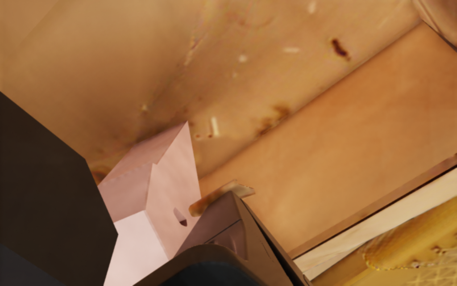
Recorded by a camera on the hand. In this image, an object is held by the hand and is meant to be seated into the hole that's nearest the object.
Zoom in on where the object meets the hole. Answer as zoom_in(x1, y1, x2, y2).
zoom_in(130, 130, 280, 280)
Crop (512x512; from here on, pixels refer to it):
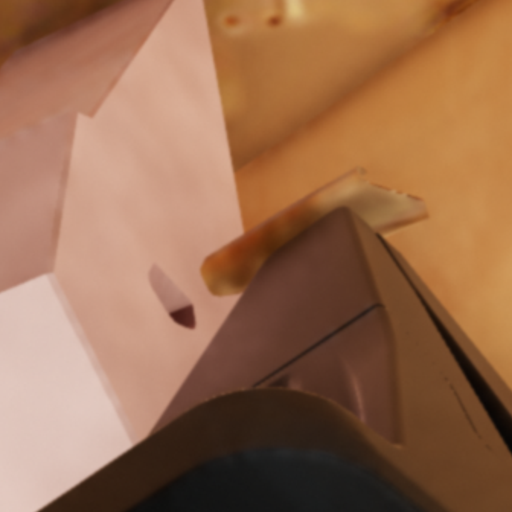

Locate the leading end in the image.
(206, 278)

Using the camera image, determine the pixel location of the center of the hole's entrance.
(172, 300)

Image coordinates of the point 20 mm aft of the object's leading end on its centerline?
(383, 204)

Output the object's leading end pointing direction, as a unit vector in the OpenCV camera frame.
[-0.90, 0.40, 0.20]

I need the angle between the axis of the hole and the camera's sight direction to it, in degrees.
64.0 degrees

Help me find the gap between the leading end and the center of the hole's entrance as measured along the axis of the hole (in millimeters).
4 mm

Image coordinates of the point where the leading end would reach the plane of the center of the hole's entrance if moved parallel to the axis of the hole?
(169, 293)

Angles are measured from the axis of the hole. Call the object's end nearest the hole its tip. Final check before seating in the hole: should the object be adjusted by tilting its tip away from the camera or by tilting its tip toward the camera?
It should be adjusted by tilting its tip 5.3° away from the camera.
